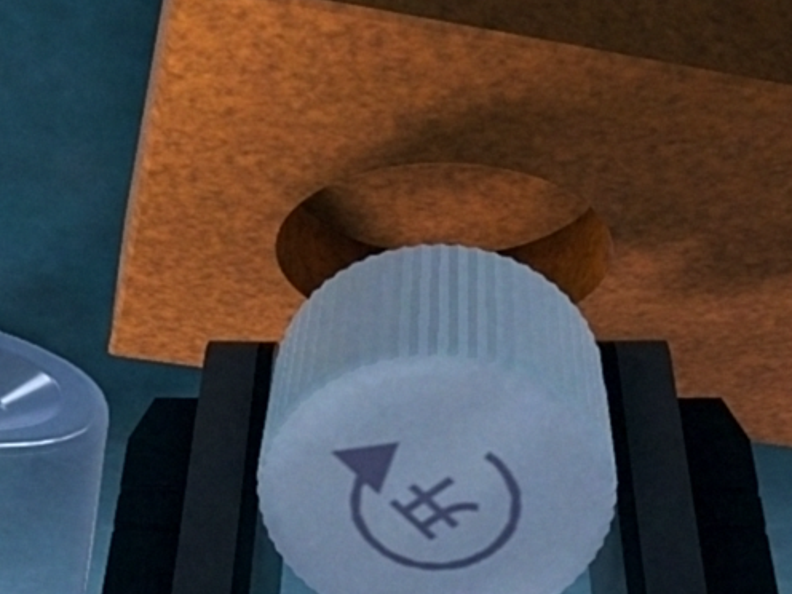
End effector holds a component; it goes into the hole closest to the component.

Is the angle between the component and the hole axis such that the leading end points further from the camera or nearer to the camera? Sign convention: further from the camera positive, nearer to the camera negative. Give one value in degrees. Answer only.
31
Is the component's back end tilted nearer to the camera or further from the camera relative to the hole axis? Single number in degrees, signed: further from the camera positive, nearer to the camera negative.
-31
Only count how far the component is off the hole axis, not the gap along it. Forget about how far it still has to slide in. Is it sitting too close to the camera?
Yes
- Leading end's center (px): (438, 386)
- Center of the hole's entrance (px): (443, 257)
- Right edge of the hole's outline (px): (612, 259)
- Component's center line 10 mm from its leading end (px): (436, 447)
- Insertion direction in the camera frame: [0.04, -0.90, 0.44]
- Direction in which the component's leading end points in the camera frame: [0.06, -0.55, 0.83]
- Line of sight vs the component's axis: 34°
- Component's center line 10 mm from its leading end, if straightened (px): (436, 482)
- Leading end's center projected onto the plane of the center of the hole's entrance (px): (441, 214)
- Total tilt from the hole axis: 31°
